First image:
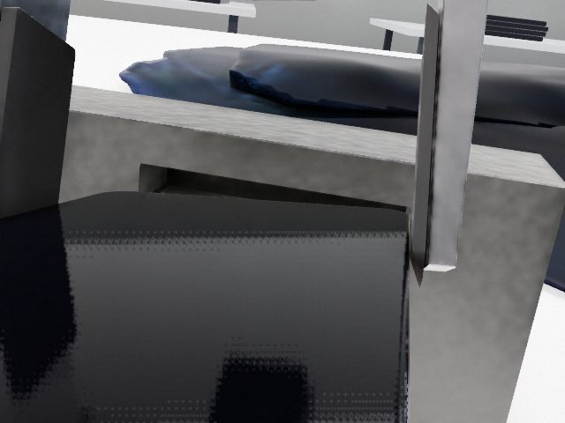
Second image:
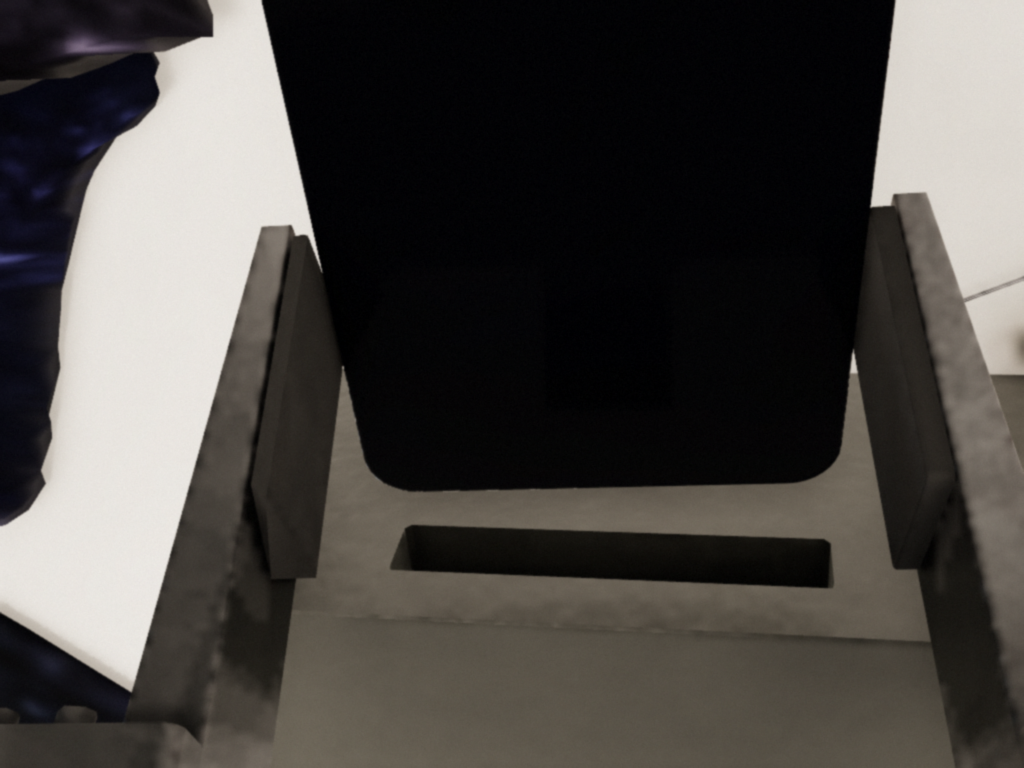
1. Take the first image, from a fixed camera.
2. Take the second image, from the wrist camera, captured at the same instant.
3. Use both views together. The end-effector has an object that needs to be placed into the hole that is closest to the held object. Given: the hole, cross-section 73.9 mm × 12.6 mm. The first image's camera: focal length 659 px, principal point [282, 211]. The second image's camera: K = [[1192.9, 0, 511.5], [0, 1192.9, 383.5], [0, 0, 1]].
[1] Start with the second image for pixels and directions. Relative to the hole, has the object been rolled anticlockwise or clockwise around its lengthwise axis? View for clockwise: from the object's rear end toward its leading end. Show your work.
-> Across its leading end, its midline runs from [393, 469] to [812, 458]
Matched to the hole, that would run from [397, 454] to [814, 474]
So it's rolled about 6° anticlockwise
Final answer: Anticlockwise
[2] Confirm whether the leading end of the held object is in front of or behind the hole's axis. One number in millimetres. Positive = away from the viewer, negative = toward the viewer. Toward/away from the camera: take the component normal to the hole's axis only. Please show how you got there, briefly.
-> The second image: leading end at [599, 464], hole at [607, 554]
The first image: leading end at [253, 223], hole at [269, 206]
Let g be the gap along the axis, d the offset away from the second image's camera, and s the offset to the right in the second image
s ≈ -0.3 mm
In the second image it looks 14.3 mm out along the axis: 0.78 g + 0.63 d = 14.3
In the first image it looks -0.9 mm across the axis (right is positive): 0.57 d - 0.82 s = -0.9
Solving: g = 20.0 mm, d = -2.0 mm
Final answer: -2.0
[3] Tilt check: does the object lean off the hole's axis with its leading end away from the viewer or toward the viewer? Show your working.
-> If it were straight, the object would be seen about 55° from end-on
It's seen about 47° from end-on
Its rear end leans 55 - 47 = 8° toward the viewer, so its leading end points away from the viewer
Final answer: Away
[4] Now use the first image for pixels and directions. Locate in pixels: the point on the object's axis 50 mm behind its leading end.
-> [183, 271]
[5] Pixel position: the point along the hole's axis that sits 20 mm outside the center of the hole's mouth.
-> [252, 230]
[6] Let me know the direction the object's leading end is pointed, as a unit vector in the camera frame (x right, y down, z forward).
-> [0.19, -0.15, 0.97]
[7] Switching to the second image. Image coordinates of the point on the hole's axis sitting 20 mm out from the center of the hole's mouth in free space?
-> [601, 457]
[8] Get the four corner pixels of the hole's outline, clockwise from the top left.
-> [406, 524], [830, 539], [834, 588], [388, 569]
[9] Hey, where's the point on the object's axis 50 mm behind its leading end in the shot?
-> [585, 191]
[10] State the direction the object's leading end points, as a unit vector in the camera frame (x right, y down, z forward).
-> [0.08, 0.77, 0.63]
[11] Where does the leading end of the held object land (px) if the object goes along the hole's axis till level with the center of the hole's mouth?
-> [606, 562]
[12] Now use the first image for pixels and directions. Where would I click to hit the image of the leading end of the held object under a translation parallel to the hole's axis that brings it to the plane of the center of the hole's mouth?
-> [269, 199]
